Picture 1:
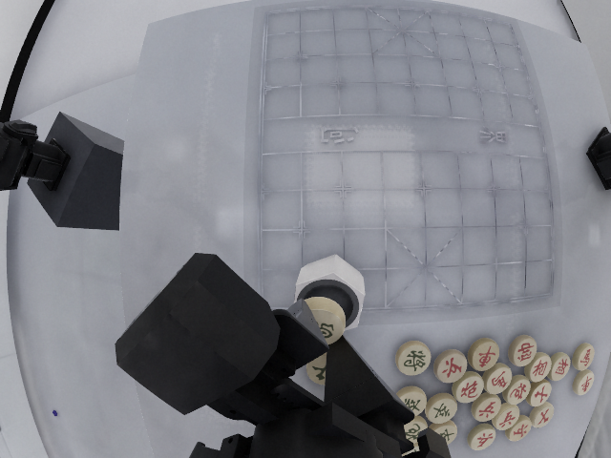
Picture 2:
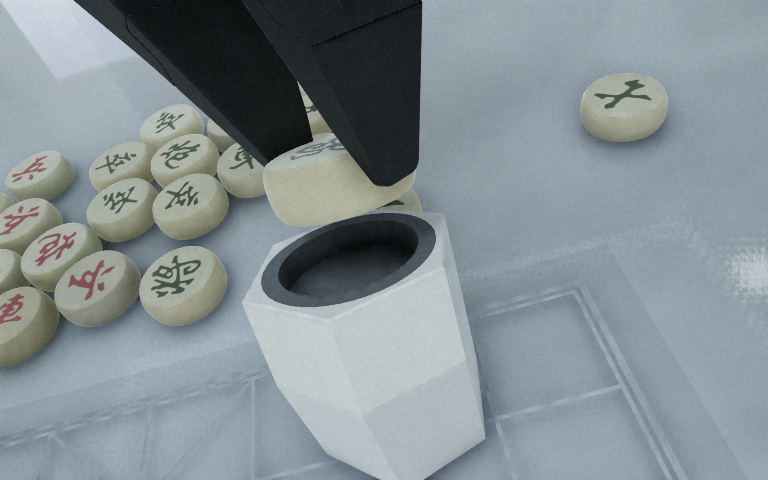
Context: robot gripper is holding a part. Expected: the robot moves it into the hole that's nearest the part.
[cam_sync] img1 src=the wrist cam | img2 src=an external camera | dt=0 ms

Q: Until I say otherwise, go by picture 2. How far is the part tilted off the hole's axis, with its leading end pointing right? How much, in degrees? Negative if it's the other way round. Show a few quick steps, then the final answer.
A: Leading end at x=348, y=198
10 mm back along its center line: x=335, y=159
If it were straight, that would be at x=336, y=160
The difference has a component of 0.4 px left
At about 4.18 px/mm, that's 0.4 / 4.18 = 0.1 mm
Its tail end leans asin(0.1 / 10) = 1° that way, so its leading end points right
Answer: 1
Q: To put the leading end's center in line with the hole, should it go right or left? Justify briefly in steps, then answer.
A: Leading end at x=348, y=198, hole at x=347, y=254
Gap along the axis ≈ 16.4 mm
Pushed straight in, it lands at x=365, y=255
Its miss has a component of 16.5 px right
Scale that way ≈ 3.84 px/mm
Offset = 16.5 / 3.84 = 4.3 mm
Answer: left
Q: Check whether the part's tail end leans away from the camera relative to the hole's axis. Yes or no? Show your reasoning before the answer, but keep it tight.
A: If it were straight, the part would be seen about 69° from end-on
It's seen about 75° from end-on
Its tail end leans 75 - 69 = 6° away from the camera, so its leading end points toward the camera
Answer: yes
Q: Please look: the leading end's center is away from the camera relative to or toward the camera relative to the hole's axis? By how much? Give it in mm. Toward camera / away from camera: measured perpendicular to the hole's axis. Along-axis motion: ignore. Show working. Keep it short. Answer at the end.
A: Picture 2: leading end at x=348, y=198, hole at x=347, y=254
Picture 1: leading end at x=319, y=315, hole at x=327, y=307
Let g be the gap along the axis, d the offset away from picture 2's camera, and s the offset to the right in picture 2
s ≈ 4.3 mm
In picture 2 it looks 13.2 mm out along the axis: 0.9 g + 0.44 d - 0.01 s = 13.2
In picture 1 it looks 6.8 mm out along the axis: 0.54 g + 0.82 d + 0.19 s = 6.8
Solving: g = 16.4 mm, d = -3.5 mm
Answer: toward, 3.5 mm
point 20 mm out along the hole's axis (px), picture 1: x=325, y=322
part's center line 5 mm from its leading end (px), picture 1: x=318, y=320
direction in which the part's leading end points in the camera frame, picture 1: [0.10, -0.39, 0.91]
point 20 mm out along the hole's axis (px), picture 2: x=325, y=185
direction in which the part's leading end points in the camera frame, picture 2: [0.27, 0.90, 0.34]
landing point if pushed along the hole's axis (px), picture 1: x=321, y=303
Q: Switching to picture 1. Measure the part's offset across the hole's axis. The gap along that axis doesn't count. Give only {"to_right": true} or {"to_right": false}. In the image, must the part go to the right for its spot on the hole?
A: {"to_right": true}
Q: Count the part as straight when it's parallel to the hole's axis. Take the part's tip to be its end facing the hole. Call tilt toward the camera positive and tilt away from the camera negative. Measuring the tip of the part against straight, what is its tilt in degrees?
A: +6°
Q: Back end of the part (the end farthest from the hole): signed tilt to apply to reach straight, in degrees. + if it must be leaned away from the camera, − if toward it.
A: -6°
